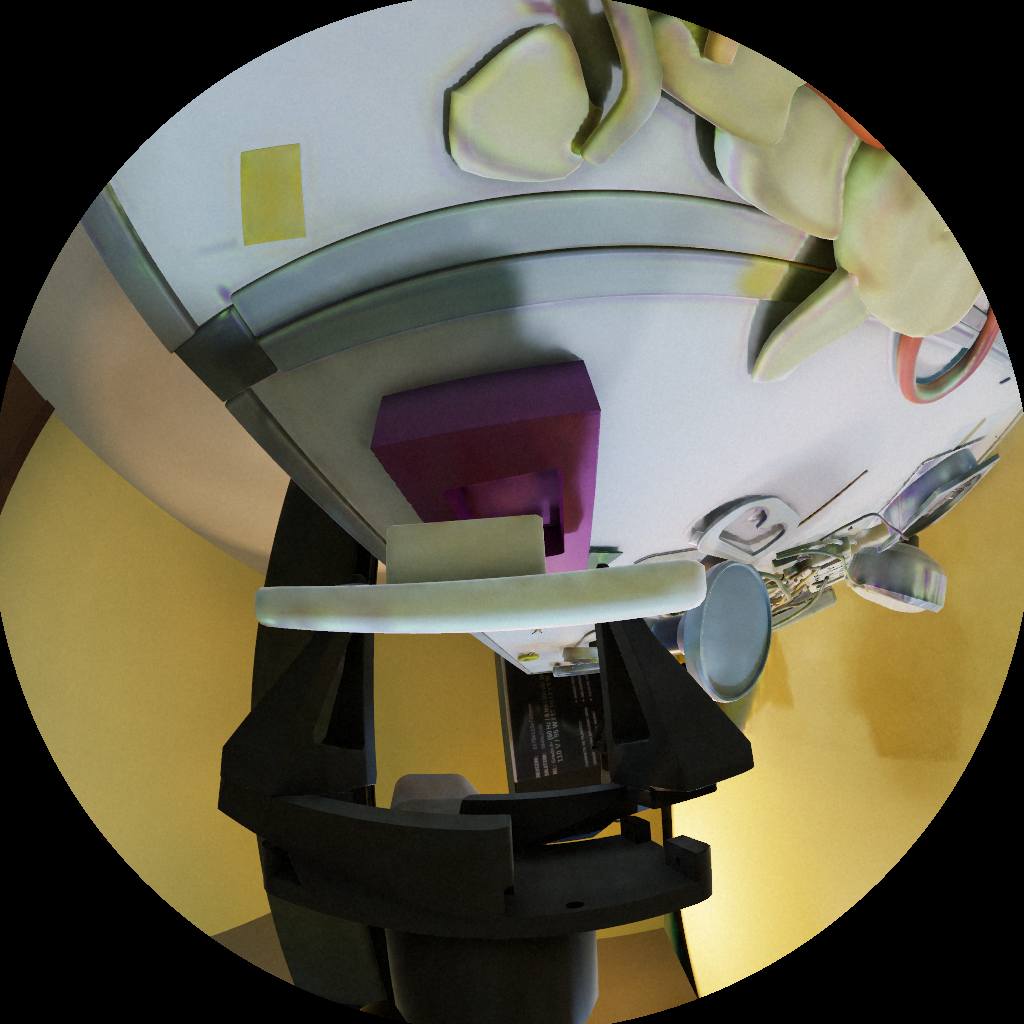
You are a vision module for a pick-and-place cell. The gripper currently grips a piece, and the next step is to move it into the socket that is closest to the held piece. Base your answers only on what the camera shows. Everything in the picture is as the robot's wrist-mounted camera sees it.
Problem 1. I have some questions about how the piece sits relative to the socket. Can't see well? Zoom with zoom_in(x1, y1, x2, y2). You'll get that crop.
zoom_in(130, 190, 660, 720)
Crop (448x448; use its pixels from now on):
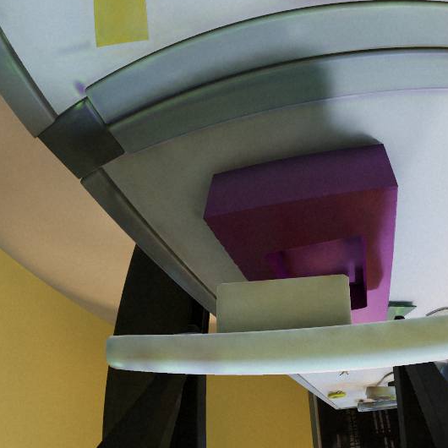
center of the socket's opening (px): (325,286)
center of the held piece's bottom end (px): (292,300)
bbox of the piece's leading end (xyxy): [220, 269, 344, 317]
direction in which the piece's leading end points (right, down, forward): [-0.06, -0.95, 0.31]
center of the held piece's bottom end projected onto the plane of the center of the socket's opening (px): (291,261)
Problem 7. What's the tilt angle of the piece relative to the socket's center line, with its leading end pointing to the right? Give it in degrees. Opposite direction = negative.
0
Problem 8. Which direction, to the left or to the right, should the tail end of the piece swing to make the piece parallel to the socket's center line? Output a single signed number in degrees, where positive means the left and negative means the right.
0
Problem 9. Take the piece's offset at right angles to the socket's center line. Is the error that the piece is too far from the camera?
No
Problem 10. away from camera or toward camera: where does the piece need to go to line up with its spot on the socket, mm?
away from camera, 20.6 mm
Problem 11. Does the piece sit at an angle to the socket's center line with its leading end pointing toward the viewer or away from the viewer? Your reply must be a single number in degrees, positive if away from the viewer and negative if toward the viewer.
-12
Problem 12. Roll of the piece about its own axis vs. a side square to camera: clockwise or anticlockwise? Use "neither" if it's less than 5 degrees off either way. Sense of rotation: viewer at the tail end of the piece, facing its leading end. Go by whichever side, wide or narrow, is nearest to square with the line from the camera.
anticlockwise
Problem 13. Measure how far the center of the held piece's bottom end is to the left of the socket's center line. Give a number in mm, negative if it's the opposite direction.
12.9
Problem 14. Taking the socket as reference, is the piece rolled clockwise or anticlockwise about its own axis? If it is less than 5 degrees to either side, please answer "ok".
clockwise
